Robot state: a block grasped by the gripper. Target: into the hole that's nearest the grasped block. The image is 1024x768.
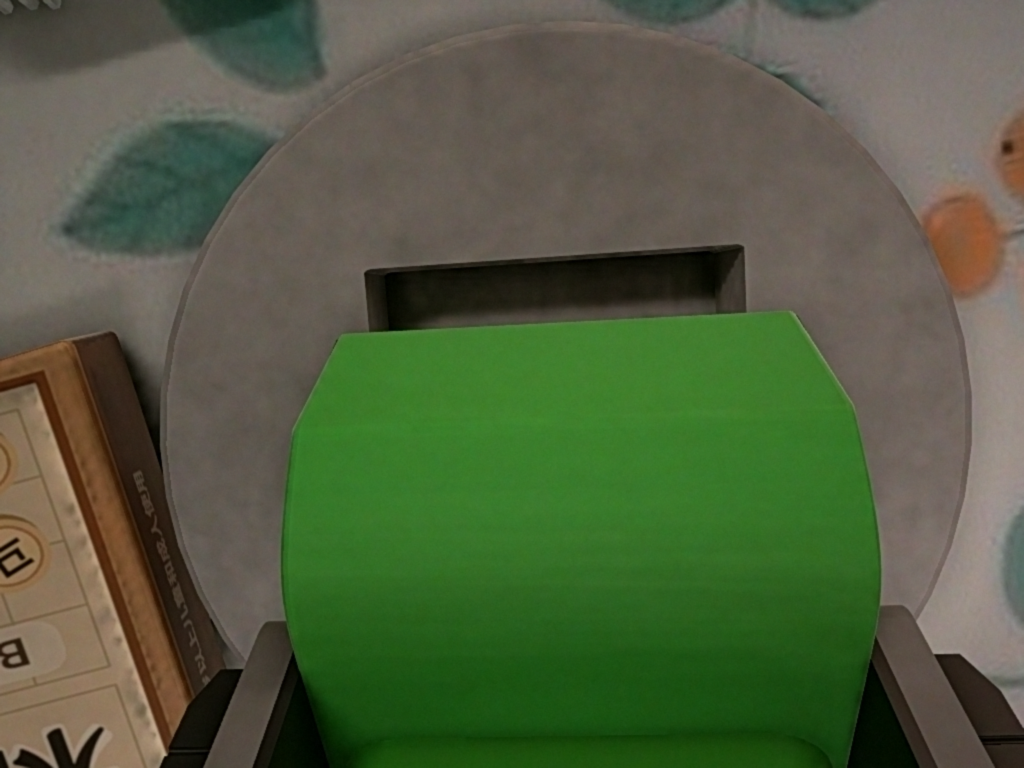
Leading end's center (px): (571, 503)
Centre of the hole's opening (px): (564, 445)
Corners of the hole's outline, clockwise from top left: (363, 269), (744, 243), (756, 613), (395, 635)
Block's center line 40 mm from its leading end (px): (580, 729)
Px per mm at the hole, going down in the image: 5.7
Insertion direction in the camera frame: [0.01, -0.11, 0.99]
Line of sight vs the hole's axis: 11.4°

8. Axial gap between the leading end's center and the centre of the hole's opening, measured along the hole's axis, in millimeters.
Can't tell exactly when looking along the axis: probably 6 to 21 mm. A look from the side would help.
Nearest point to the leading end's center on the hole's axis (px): (570, 464)
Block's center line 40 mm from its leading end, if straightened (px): (597, 603)
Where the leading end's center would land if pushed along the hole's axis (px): (565, 480)

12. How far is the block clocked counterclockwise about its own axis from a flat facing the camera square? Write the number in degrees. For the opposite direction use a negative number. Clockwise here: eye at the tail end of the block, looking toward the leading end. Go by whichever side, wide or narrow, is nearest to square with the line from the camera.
0.3

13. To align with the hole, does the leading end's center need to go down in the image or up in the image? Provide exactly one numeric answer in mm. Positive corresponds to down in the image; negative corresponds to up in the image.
-6.2

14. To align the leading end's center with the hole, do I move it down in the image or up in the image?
Up

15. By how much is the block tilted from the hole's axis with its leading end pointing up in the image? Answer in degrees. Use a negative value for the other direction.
23.6

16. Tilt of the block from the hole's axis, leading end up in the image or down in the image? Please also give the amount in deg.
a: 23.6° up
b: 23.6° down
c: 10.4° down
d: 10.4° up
a
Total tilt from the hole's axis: 23.7°
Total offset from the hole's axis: 6.2 mm
